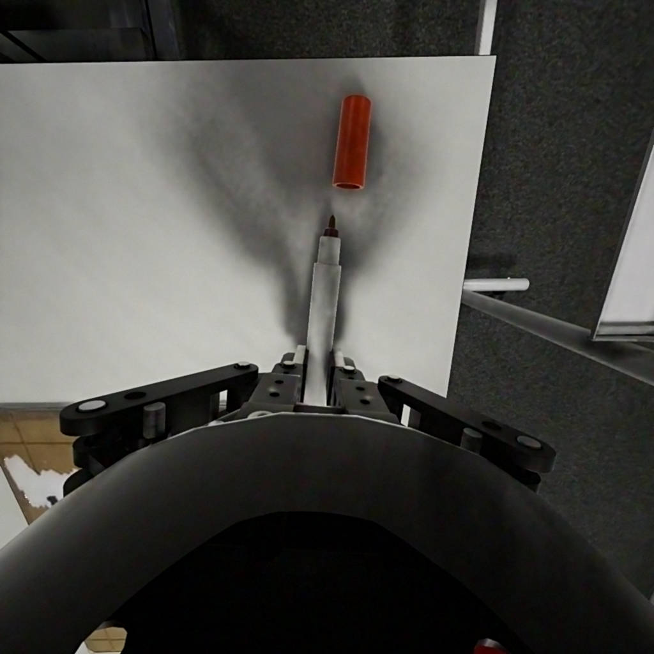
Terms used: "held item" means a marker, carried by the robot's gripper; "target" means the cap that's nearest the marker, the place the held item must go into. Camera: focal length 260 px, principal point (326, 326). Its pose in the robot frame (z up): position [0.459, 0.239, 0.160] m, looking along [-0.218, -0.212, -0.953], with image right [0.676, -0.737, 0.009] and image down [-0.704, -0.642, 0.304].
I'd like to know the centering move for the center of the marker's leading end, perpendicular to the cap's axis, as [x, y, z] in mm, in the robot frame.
[4.0, -5.2, -1.5]

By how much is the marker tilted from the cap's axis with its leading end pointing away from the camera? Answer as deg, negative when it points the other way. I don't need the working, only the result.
5

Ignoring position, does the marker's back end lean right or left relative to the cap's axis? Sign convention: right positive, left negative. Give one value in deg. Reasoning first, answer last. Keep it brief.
Leading end at (333, 214)
50 mm back along its center line: (323, 307)
If it were straight, that would be at (324, 305)
The difference has a component of 0.8 px left
At about 1.72 px/mm, that's 0.8 / 1.72 = 0.5 mm
Its back end leans asin(0.5 / 50) = 1° that way, so its leading end points right
So: -1

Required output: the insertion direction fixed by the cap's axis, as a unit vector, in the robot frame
[0.80, 0.61, 0.00]

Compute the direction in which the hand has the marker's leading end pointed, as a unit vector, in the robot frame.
[0.80, 0.59, -0.09]

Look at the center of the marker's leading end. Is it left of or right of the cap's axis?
left

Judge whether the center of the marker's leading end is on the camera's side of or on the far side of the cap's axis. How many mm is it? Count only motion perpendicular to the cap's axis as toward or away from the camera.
Can't tell exactly from this view: somewhere between 7.0 mm to the camera's side and 4.0 mm to the far side. I'd look again from closer, or from another side.

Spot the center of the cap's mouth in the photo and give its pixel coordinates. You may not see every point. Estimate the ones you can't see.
(348, 186)

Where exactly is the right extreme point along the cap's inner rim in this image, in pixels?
(359, 187)

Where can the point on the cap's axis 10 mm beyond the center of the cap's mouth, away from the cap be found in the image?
(345, 207)

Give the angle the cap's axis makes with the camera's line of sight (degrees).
79°

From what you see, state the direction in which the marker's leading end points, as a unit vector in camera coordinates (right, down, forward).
[0.10, -0.97, -0.21]

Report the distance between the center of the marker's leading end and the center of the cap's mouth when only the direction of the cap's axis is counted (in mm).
14.1 mm

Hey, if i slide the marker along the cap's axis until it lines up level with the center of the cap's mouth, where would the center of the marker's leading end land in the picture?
(335, 184)
